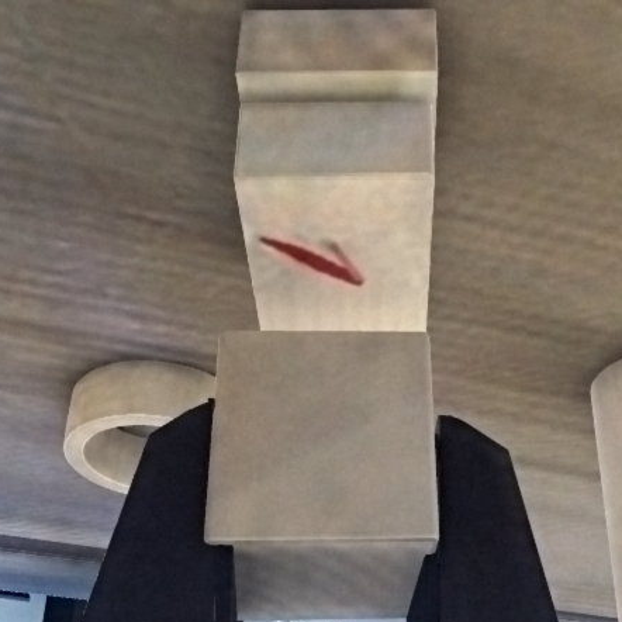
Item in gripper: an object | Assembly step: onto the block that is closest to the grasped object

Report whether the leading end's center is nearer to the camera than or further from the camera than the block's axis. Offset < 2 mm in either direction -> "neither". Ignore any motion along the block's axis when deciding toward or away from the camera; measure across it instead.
nearer
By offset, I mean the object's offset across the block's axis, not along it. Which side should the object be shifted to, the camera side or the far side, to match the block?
The far side, 10 mm.
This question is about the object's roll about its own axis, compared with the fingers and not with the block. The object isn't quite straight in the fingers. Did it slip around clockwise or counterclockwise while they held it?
It slipped around counterclockwise, 3 degrees.
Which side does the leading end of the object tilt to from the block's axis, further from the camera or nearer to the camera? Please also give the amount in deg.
0°
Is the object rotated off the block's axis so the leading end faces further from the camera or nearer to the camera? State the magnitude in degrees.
0°
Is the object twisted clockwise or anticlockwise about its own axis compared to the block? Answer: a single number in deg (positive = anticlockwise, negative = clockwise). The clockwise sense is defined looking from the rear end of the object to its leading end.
-3
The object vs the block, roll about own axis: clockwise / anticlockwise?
clockwise
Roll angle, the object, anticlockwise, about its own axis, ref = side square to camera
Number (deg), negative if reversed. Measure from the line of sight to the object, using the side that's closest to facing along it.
1
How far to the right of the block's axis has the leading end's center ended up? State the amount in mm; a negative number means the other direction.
-2
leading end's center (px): (324, 387)
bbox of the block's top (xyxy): [231, 175, 437, 401]
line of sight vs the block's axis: 53°
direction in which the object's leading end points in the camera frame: [-0.01, -0.87, 0.49]
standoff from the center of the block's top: 23 mm
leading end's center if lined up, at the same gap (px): (339, 424)
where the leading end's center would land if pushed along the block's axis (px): (328, 264)
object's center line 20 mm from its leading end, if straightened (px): (320, 509)
